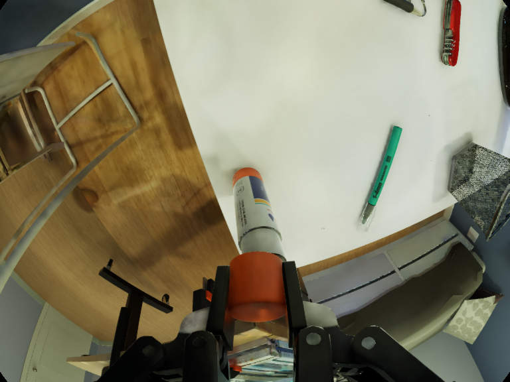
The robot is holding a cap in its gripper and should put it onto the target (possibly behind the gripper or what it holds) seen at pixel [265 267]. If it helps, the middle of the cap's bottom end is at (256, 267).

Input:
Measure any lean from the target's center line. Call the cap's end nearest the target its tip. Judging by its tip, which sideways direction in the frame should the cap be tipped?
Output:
Left
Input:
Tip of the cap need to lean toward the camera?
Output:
No
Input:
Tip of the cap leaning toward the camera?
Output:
Yes
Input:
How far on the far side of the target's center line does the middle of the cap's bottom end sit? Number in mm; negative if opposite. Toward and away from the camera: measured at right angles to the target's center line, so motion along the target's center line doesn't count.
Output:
-8.6
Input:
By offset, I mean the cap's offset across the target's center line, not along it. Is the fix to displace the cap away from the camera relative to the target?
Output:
Yes
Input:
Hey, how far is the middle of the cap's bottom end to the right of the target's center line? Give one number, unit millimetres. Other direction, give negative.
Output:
-4.8
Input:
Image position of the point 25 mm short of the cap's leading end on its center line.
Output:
(258, 313)
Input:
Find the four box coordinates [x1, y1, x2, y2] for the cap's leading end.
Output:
[229, 250, 283, 280]
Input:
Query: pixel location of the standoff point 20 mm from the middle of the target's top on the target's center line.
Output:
(272, 298)
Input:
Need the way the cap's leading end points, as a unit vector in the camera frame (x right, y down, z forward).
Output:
[-0.03, -0.59, 0.80]
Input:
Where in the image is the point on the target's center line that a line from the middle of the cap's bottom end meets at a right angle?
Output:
(267, 274)
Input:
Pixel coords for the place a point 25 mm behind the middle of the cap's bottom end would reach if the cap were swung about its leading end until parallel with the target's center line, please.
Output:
(264, 310)
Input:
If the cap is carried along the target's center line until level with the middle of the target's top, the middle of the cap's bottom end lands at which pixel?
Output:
(255, 259)
